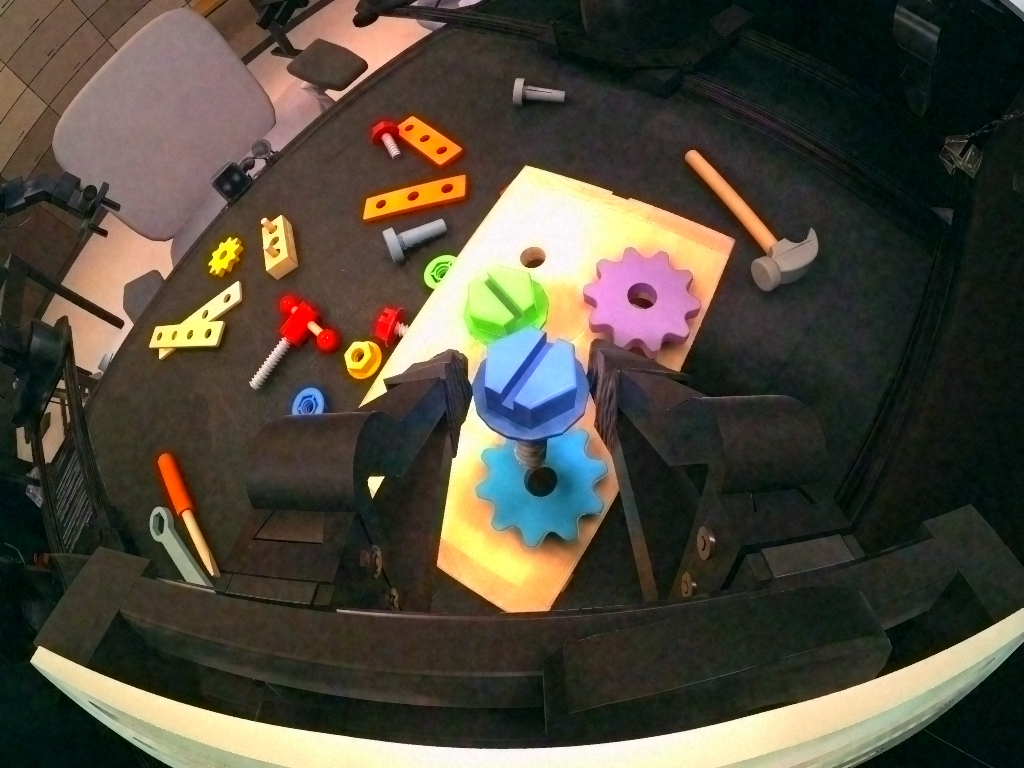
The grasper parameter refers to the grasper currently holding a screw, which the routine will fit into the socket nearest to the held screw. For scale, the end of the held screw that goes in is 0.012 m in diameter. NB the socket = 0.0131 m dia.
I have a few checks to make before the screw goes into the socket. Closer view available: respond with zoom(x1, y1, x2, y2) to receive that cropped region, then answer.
zoom(440, 370, 600, 530)
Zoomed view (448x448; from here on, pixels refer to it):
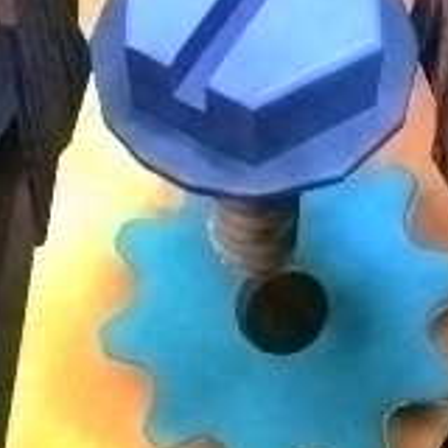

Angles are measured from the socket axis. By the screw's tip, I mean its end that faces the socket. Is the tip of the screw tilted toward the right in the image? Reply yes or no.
no

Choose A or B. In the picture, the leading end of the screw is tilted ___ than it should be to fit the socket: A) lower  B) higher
A

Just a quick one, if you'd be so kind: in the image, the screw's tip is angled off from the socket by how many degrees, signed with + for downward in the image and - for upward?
+15°

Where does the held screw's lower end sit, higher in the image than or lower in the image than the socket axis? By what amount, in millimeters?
7.7 mm higher

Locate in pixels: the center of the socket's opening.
(281, 308)

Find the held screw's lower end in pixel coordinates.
(256, 243)

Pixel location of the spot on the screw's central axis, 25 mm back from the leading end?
(258, 156)

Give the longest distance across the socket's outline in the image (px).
93

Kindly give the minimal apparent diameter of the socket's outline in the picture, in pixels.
90

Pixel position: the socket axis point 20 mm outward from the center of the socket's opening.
(260, 292)

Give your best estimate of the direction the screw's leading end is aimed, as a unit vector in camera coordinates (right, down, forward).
[0.03, 0.55, 0.83]

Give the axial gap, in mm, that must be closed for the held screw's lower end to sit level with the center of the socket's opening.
Can't tell exactly when looking along the axis: probably 0 to 16 mm. A look from the side would help.

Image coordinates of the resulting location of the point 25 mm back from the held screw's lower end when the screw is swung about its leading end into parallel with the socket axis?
(222, 210)

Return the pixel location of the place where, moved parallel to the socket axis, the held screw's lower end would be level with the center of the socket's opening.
(269, 255)
